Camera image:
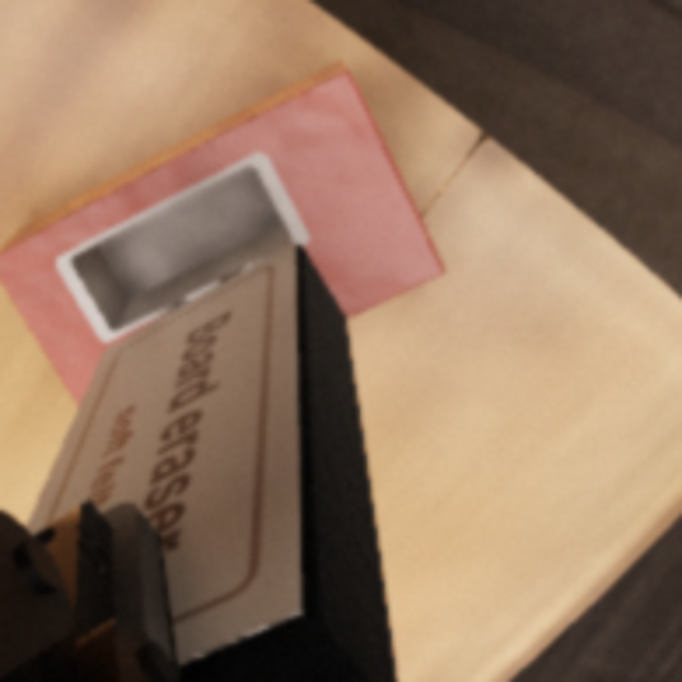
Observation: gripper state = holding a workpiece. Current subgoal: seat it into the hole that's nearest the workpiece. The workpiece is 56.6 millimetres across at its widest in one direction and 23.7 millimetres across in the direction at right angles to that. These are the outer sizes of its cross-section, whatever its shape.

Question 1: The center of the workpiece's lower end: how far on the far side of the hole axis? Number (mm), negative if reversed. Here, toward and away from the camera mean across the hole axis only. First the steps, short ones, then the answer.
Leading end at [222, 334], hole at [179, 250]
Gap along the axis ≈ 30.6 mm
Pushed straight in, it lands at [230, 294]
Its miss has a component of 27.4 px further from the camera
Scale that way ≈ 3.49 px/mm
Offset = 27.4 / 3.49 = 7.9 mm
Final answer: 7.9

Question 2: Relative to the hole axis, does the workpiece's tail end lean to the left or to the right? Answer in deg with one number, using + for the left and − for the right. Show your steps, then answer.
Leading end at [222, 334]
50 mm back along its center line: [206, 432]
If it were straight, that would be at [205, 427]
The difference has a component of 2.3 px to the right
At about 5.15 px/mm, that's 2.3 / 5.15 = 0.4 mm
Its tail end leans asin(0.4 / 50) = 0° that way
Final answer: 0

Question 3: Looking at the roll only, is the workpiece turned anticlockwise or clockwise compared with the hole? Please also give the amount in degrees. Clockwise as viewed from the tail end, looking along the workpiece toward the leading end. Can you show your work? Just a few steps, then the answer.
Across its leading end, its midline runs from [128, 386] to [323, 278]
Matched to the hole, that would run from [124, 381] to [327, 284]
So it's rolled about 4° anticlockwise
Final answer: 4° anticlockwise

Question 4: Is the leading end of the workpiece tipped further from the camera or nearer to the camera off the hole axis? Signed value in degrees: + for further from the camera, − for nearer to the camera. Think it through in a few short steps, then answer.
If it were straight, the workpiece would be seen about 21° from end-on
It's seen about 23° from end-on
Its tail end leans 23 - 21 = 2° further from the camera, so its leading end points nearer to the camera
Final answer: -2

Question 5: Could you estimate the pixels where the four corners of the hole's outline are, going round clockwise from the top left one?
[68, 258], [252, 162], [295, 243], [112, 333]

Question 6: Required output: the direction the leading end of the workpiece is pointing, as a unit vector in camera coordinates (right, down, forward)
[0.02, -0.38, 0.92]

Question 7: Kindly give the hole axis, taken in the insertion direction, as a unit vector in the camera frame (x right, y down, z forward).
[0.02, -0.36, 0.93]
